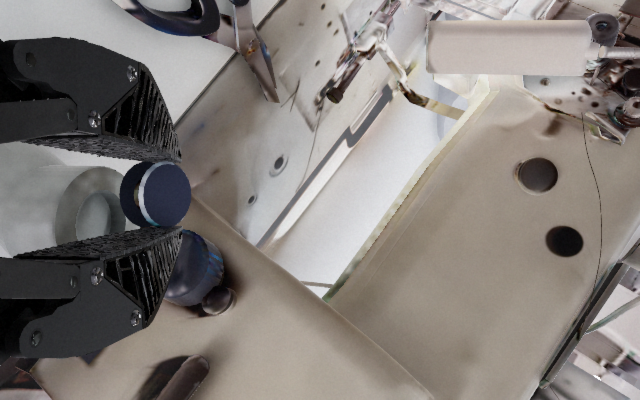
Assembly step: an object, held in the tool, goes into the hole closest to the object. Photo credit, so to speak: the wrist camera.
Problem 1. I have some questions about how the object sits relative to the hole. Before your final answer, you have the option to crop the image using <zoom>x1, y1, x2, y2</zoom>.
<zoom>20, 90, 220, 290</zoom>
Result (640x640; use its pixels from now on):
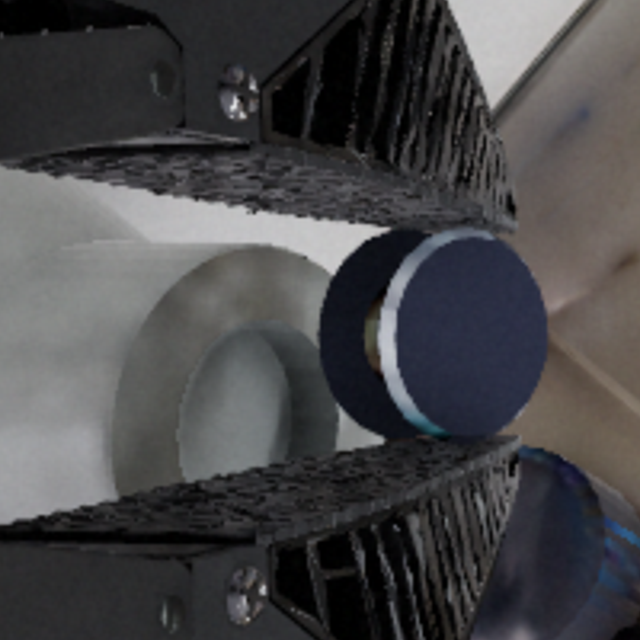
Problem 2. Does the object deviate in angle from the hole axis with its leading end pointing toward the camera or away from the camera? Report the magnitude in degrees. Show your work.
If it were straight, the object would be seen about 51° from end-on
It's seen about 39° from end-on
Its rear end leans 51 - 39 = 12° toward the camera, so its leading end points away from the camera
Answer: Away, 12°
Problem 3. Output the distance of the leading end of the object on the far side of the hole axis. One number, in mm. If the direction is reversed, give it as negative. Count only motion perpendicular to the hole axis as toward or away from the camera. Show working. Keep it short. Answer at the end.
Leading end at (400, 334), hole at (263, 427)
Gap along the axis ≈ 18.8 mm
Pushed straight in, it lands at (279, 329)
Its miss has a component of 9.5 px away from the camera
Scale that way ≈ 5.93 px/mm
Offset = 9.5 / 5.93 = 1.6 mm
Answer: 1.6
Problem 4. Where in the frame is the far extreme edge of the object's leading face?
(482, 341)
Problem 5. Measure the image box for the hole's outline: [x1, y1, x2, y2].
[176, 318, 339, 535]
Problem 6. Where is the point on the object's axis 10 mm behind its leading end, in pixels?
(456, 336)
